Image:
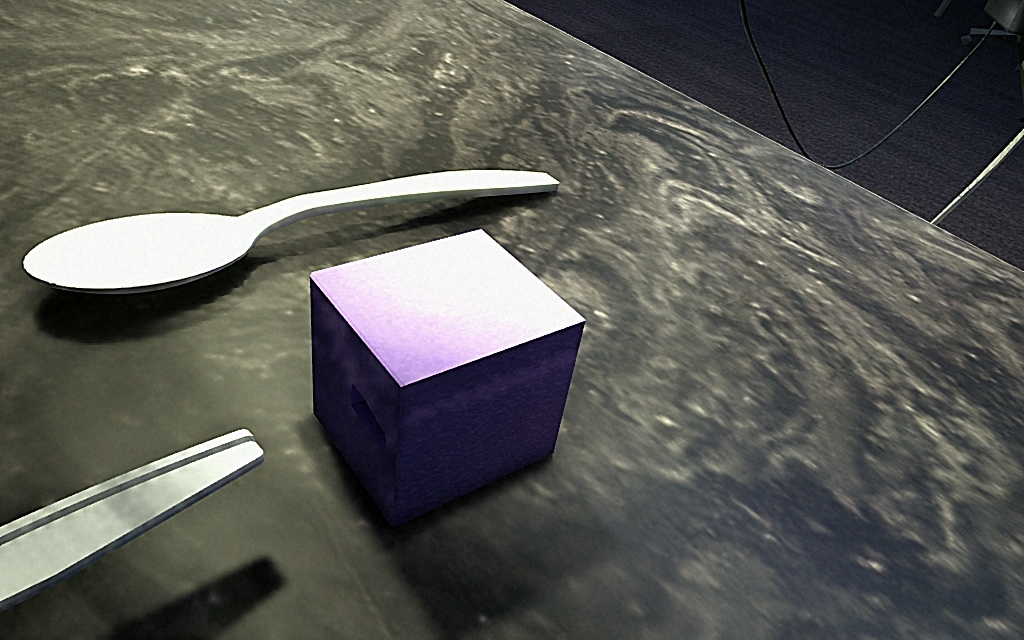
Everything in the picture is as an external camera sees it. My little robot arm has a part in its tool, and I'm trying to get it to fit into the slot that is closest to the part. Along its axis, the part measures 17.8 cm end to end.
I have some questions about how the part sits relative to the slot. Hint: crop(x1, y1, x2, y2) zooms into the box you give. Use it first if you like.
crop(0, 80, 560, 640)
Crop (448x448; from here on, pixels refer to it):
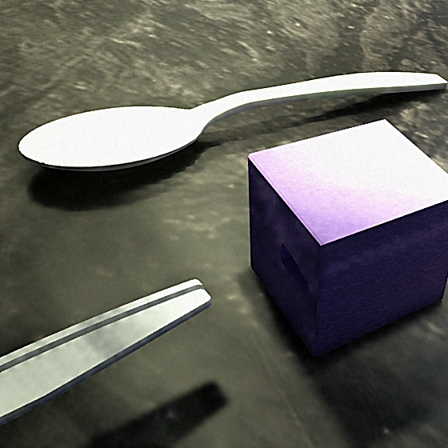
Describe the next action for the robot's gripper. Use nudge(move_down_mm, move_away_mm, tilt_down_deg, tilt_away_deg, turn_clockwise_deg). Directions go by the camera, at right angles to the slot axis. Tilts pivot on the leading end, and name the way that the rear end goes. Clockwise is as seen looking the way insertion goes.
nudge(2.3, -4.2, -6, 6, 0)
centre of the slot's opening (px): (294,269)
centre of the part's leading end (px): (204,291)
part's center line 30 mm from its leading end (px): (58,361)
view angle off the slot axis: 70°
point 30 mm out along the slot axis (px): (160,319)
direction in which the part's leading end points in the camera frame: [0.71, -0.34, 0.62]
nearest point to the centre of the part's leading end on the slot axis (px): (212,300)
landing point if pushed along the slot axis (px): (285,262)
